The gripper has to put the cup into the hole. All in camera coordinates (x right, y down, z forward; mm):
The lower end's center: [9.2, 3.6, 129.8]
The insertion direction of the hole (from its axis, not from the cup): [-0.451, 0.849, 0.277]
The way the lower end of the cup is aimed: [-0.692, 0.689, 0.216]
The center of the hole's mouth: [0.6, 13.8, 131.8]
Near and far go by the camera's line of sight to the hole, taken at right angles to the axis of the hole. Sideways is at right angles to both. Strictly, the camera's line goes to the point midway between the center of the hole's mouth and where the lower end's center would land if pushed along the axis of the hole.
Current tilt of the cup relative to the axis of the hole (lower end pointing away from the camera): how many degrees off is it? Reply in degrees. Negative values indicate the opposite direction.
-4
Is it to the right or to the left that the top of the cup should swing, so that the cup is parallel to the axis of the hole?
left
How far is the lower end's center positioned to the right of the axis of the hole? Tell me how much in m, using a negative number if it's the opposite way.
+0.0027
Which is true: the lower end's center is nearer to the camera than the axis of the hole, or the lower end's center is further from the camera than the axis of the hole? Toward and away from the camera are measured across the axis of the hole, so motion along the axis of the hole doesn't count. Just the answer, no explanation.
further
